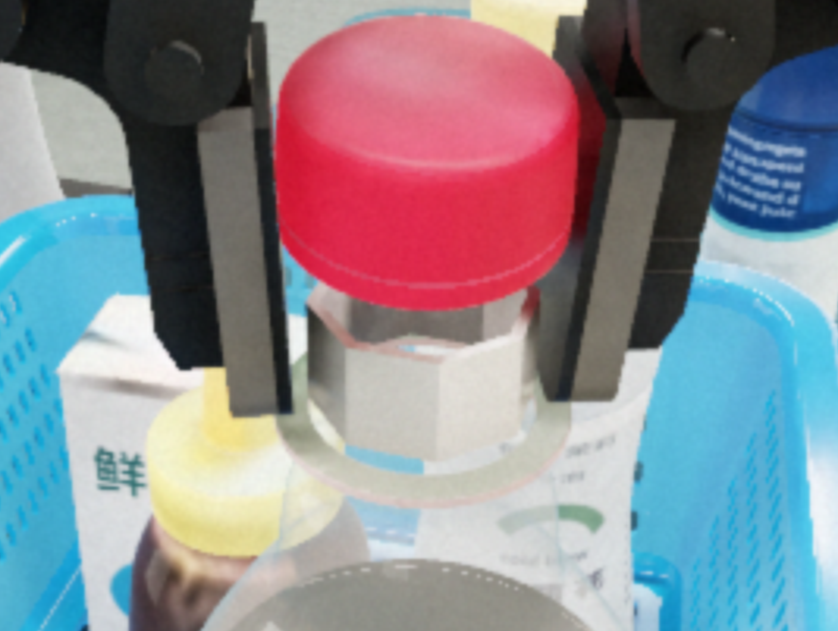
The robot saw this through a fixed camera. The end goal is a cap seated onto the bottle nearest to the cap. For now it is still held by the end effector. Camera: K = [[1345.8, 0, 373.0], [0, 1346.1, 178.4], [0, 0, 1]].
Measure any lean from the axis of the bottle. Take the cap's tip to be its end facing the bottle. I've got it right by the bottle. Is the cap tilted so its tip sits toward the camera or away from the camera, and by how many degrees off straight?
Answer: Tip away from the camera, 10°
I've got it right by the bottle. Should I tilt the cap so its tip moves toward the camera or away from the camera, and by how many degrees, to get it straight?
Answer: Tip toward the camera, 10°
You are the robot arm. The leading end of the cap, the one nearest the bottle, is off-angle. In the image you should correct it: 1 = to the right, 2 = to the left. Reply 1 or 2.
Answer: 1
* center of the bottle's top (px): (424, 296)
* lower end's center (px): (421, 211)
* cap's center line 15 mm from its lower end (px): (428, 90)
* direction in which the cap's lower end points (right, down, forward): [-0.02, 0.79, 0.61]
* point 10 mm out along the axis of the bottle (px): (426, 214)
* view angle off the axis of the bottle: 58°
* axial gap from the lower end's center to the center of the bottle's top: 10.2 mm
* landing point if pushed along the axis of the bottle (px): (419, 295)
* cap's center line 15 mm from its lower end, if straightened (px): (424, 77)
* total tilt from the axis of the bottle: 11°
